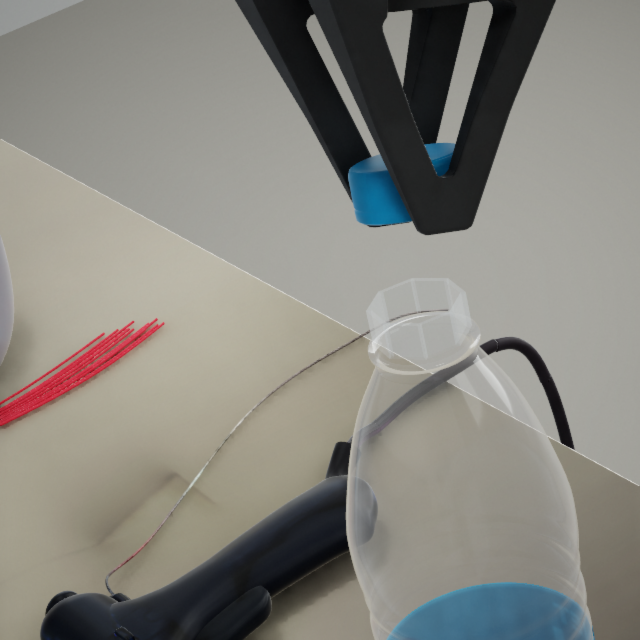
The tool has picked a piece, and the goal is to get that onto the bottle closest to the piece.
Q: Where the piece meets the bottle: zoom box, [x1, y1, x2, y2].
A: [300, 180, 540, 420]
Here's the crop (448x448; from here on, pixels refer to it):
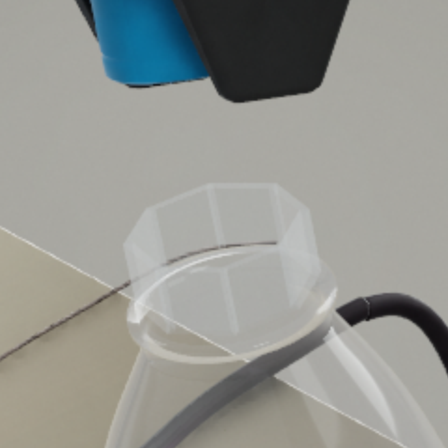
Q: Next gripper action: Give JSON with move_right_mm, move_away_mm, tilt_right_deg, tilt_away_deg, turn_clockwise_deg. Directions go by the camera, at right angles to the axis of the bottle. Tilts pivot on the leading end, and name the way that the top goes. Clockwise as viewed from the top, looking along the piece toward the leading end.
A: {"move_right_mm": -5.2, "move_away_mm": -7.9, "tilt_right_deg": 0, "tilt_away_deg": -15, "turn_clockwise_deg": 0}
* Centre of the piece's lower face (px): [217, 53]
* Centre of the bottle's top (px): [215, 226]
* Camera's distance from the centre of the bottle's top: 69.2 cm
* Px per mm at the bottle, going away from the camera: 3.3
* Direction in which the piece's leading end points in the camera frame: [0.21, 0.95, 0.22]
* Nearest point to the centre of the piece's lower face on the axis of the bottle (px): [186, 85]
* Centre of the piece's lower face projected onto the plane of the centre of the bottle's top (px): [245, 194]
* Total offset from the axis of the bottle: 9.5 mm
